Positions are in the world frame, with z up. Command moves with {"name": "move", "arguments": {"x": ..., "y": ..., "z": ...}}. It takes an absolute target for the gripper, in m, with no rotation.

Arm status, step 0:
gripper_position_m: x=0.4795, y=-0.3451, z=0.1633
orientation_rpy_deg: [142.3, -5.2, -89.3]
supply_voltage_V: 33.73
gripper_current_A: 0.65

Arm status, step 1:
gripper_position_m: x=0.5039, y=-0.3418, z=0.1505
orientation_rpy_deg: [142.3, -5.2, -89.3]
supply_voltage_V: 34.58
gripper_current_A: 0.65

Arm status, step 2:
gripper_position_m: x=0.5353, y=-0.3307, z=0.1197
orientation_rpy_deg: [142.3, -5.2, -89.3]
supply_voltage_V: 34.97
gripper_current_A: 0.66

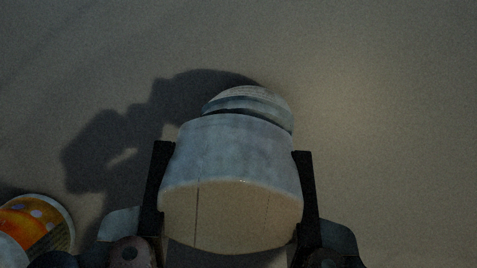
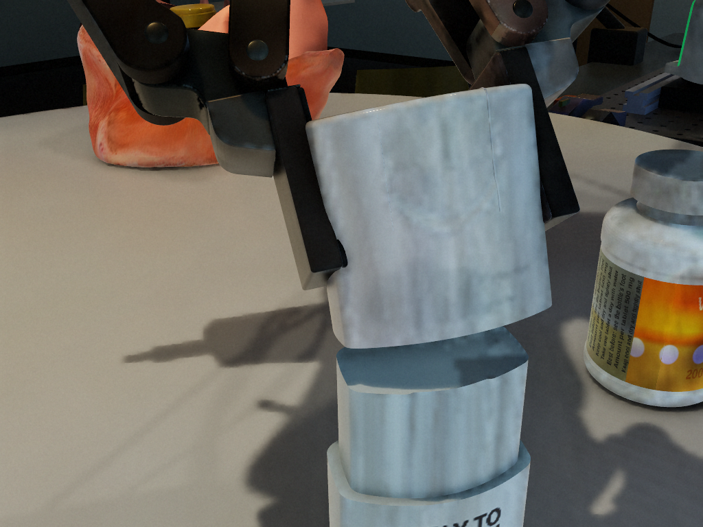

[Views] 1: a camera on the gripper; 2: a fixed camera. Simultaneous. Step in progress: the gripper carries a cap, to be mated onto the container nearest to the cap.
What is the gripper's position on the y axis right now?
-0.3307

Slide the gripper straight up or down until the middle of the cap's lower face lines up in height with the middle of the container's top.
{"name": "move", "arguments": {"x": 0.5353, "y": -0.3307, "z": 0.1130}}
